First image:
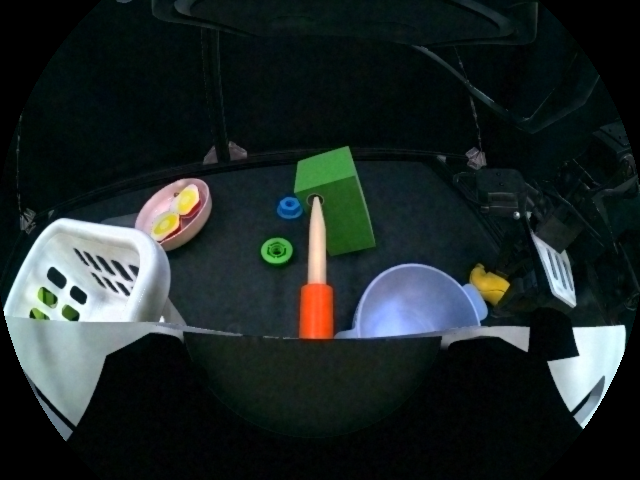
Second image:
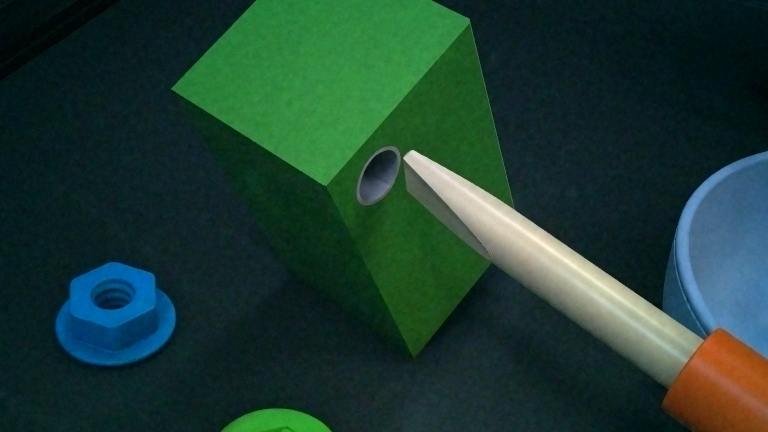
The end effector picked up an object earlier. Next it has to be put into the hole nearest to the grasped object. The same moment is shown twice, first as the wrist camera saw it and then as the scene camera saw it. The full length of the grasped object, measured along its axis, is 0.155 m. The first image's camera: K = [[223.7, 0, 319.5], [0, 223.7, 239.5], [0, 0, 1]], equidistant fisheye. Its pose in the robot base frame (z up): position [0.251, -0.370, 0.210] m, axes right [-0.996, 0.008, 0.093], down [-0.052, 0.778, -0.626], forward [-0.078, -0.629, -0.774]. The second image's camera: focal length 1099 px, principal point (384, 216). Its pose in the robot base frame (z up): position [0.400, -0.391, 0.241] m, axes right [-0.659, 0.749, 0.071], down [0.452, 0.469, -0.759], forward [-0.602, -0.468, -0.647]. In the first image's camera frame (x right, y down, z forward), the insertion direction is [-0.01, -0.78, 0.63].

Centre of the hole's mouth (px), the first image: (315, 200)
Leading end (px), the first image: (318, 201)
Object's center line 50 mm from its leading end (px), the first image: (317, 254)
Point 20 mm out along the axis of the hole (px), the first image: (315, 216)
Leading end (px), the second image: (408, 169)
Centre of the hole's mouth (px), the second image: (378, 176)
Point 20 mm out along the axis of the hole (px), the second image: (445, 216)
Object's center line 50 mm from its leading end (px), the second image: (585, 294)
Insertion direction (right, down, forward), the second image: [-0.75, -0.47, 0.47]
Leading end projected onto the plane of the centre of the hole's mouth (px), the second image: (385, 156)
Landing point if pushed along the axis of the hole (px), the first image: (318, 196)
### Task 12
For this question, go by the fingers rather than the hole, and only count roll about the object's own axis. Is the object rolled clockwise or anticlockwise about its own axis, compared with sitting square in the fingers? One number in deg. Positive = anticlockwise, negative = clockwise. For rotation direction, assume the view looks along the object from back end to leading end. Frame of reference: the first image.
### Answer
14
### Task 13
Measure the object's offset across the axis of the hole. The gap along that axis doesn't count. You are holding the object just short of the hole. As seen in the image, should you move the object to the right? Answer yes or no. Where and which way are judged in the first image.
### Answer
No
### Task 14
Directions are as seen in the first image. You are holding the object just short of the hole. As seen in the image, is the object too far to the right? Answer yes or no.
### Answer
Yes
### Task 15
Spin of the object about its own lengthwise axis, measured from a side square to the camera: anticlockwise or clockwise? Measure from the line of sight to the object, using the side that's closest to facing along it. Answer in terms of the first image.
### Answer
Anticlockwise
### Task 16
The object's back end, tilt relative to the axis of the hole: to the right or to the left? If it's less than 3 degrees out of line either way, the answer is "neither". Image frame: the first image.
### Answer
neither
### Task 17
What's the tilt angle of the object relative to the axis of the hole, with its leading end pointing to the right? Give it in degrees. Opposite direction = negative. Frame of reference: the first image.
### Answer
1
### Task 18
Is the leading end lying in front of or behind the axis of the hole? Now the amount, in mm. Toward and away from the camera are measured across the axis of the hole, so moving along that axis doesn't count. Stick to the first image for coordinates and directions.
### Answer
In front, 4.6 mm
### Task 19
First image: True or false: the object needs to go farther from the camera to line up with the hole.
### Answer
True
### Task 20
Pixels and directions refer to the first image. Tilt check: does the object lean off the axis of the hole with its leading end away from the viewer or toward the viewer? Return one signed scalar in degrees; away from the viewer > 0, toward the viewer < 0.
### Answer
-5
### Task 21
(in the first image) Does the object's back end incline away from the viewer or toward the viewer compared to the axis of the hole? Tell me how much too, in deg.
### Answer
Away, 5 degrees
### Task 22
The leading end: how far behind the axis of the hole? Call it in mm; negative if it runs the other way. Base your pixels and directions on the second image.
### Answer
-1.9
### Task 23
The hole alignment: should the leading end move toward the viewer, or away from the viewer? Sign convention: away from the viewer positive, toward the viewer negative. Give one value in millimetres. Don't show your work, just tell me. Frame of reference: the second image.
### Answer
1.9
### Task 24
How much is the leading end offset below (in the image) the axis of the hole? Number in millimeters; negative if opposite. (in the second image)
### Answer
-4.8
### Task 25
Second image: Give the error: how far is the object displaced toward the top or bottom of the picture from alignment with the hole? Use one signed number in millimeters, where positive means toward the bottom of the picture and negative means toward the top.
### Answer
-4.8 mm
